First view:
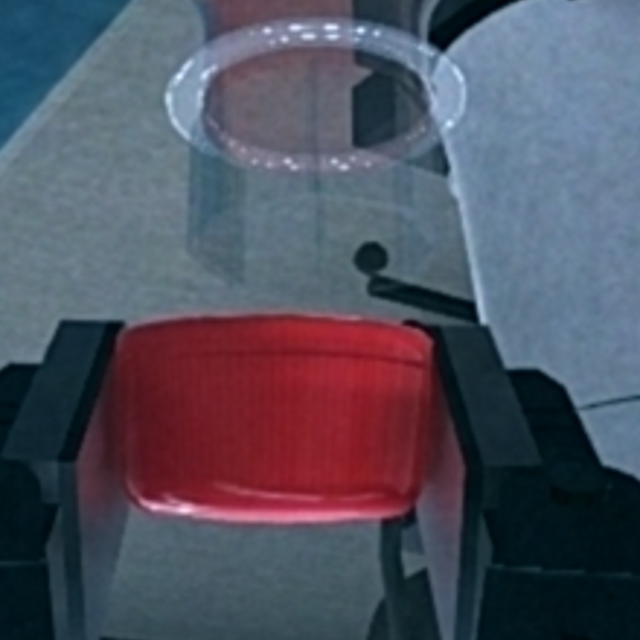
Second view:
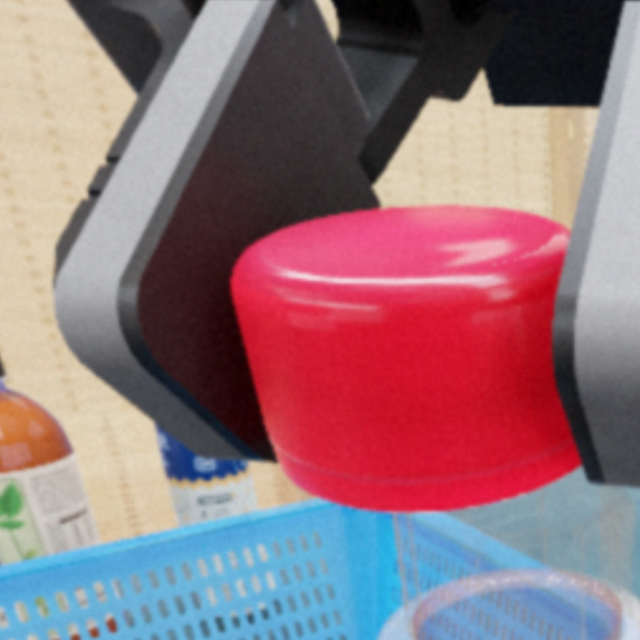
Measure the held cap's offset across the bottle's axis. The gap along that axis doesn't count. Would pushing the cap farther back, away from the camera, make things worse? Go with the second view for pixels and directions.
No
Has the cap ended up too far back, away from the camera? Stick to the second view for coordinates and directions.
No
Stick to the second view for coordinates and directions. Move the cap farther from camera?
Yes
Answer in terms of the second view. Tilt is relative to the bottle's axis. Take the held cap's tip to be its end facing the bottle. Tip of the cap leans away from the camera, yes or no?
Yes
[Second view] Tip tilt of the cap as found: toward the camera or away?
As found, the tip is tilted 12.0° away from the camera.
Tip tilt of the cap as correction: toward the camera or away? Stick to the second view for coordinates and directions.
As correction, the tip should be tilted 12.0° toward the camera.
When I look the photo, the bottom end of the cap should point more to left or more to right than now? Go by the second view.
left
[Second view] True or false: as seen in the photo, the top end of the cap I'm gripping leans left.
True
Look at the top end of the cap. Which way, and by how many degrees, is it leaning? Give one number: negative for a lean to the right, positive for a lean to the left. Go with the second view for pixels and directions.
+5.1°
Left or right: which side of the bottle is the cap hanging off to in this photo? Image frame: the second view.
left
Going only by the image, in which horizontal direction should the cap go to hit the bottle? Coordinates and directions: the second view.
Rightward
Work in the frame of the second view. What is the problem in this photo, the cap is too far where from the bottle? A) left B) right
A
